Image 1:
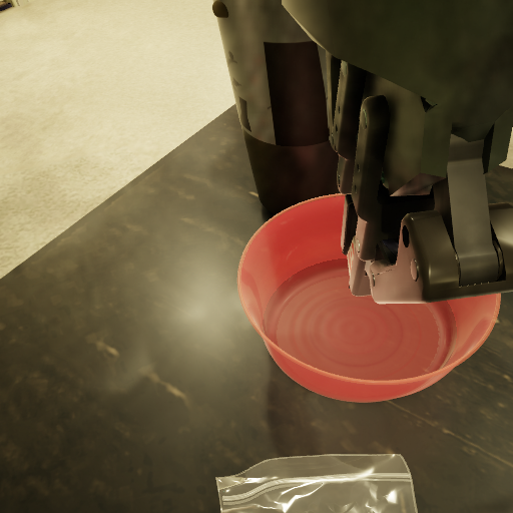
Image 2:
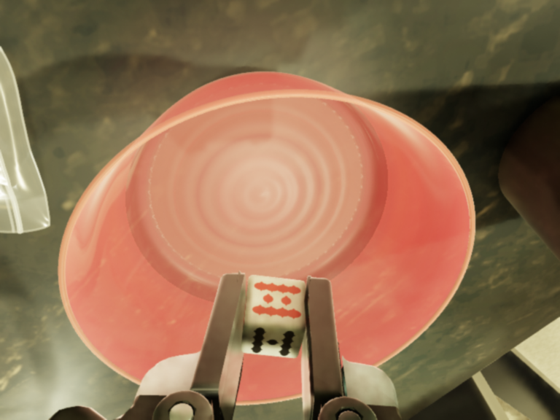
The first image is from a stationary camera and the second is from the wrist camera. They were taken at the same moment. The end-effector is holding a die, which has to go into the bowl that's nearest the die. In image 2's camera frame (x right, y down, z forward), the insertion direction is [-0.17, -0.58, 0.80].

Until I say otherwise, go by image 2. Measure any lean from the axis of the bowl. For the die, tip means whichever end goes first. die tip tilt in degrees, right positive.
13
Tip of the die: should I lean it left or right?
Left.
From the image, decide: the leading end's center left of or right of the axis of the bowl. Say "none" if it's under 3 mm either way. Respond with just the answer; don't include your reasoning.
none
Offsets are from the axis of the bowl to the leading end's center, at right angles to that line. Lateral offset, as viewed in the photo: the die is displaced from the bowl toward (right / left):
Left
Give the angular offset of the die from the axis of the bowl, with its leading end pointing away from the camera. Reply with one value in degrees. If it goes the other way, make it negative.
-6
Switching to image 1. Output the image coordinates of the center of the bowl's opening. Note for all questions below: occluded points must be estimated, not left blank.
(363, 271)
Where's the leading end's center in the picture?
(364, 269)
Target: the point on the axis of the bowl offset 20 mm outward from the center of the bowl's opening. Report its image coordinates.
(366, 239)
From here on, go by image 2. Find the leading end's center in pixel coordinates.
(274, 292)
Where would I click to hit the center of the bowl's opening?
(278, 285)
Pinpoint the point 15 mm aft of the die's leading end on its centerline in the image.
(271, 339)
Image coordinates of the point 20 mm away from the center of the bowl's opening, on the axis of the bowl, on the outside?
(291, 339)
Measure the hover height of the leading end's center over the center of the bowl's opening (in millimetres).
3.0 mm
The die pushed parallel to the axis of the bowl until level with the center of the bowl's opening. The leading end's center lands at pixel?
(272, 285)
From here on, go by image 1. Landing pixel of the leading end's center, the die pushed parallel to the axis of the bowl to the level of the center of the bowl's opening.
(364, 273)
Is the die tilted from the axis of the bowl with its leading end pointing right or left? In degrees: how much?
left, 11 degrees
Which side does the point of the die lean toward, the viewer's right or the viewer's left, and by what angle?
The viewer's left, 11°
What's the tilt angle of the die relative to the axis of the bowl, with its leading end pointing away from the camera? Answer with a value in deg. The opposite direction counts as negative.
9
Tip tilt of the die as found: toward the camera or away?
As found, the tip is tilted 9° away from the camera.
